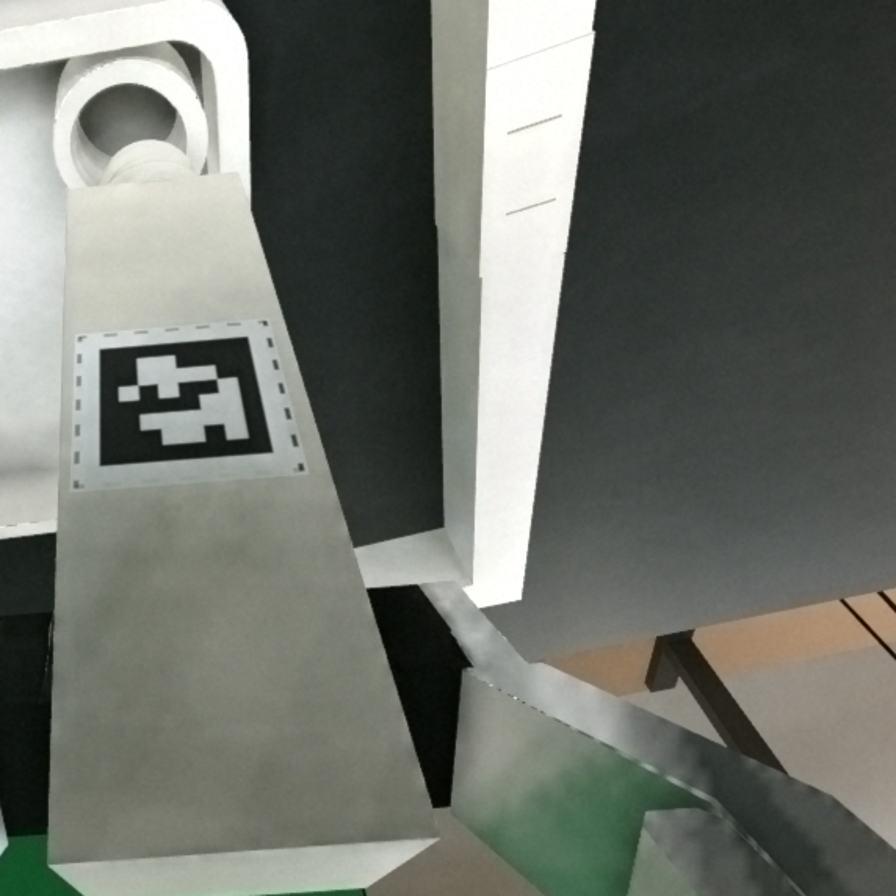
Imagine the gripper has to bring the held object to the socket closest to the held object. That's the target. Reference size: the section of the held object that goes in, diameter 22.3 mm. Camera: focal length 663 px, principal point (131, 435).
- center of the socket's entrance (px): (128, 146)
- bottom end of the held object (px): (148, 183)
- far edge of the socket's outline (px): (136, 201)
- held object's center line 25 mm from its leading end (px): (156, 251)
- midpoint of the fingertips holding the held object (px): (204, 645)
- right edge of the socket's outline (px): (186, 136)
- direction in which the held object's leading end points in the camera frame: [-0.05, -0.76, 0.65]
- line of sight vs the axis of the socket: 20 deg
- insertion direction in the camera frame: [-0.05, -0.69, 0.72]
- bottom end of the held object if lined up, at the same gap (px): (129, 150)
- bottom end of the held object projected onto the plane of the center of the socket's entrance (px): (147, 178)
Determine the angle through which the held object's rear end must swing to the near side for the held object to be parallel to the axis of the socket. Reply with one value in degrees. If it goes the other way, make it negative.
6
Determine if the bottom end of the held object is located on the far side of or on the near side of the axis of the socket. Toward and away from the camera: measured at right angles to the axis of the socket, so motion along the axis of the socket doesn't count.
far side
